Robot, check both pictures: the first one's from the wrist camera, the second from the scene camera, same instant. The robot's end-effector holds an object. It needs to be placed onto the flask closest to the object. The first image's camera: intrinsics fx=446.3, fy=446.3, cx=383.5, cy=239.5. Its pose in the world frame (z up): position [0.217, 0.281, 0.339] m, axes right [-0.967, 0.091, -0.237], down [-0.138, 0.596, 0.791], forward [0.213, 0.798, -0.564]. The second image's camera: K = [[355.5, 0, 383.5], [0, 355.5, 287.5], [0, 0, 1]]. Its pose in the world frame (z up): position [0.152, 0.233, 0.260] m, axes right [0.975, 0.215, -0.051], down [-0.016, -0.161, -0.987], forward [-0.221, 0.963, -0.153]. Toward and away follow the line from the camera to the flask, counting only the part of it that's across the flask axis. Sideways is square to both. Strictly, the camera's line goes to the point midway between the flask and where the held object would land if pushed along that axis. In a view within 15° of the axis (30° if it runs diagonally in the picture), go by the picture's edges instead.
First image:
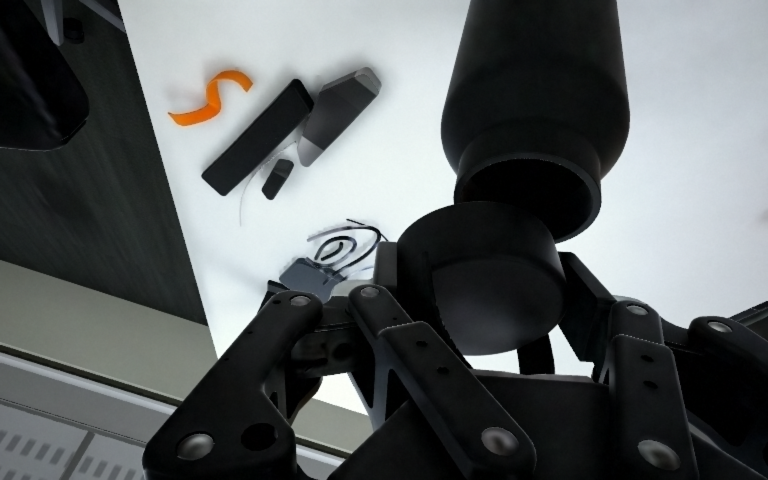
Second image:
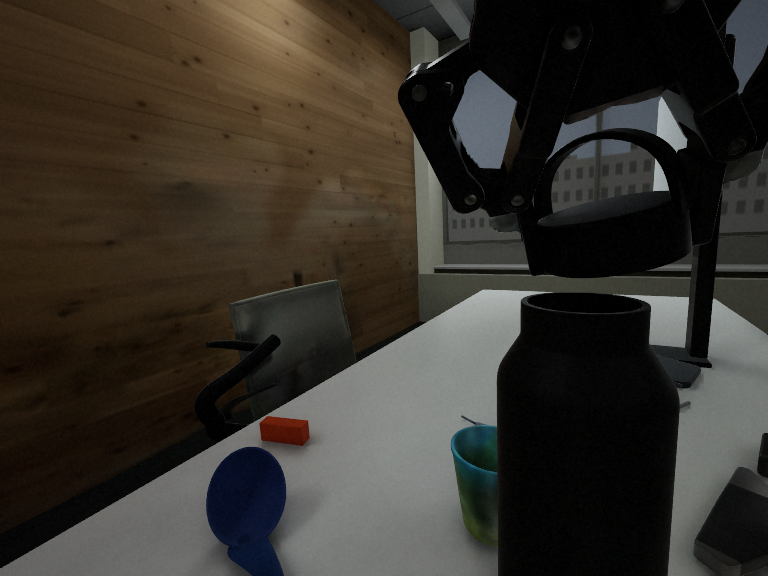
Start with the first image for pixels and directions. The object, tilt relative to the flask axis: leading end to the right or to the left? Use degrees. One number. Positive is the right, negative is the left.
-12.3
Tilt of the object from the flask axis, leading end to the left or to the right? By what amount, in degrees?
12.3° left
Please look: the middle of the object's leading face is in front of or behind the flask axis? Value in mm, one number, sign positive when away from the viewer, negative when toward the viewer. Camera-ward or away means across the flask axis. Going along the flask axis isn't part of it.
+12
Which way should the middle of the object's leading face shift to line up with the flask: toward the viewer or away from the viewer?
Toward
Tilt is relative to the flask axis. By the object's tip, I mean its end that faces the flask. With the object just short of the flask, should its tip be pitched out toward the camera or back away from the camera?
Out toward the camera
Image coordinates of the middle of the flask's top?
(523, 205)
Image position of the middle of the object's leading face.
(471, 260)
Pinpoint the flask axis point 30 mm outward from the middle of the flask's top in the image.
(518, 273)
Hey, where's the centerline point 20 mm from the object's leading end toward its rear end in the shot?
(477, 304)
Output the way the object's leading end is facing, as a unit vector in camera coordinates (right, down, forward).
[0.04, -0.71, 0.70]
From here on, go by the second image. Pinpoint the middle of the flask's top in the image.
(580, 301)
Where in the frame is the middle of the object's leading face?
(609, 257)
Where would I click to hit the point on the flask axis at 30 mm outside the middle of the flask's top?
(583, 235)
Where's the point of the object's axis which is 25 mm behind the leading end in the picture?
(602, 205)
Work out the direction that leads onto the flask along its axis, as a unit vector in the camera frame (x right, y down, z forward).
[0.05, 0.99, 0.15]
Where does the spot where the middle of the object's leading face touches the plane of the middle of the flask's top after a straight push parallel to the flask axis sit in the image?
(608, 295)
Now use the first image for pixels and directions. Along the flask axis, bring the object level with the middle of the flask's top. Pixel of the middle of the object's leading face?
(477, 222)
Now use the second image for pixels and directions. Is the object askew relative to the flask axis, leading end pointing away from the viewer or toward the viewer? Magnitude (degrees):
11.2° away
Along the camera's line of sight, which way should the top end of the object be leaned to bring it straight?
Away from the camera
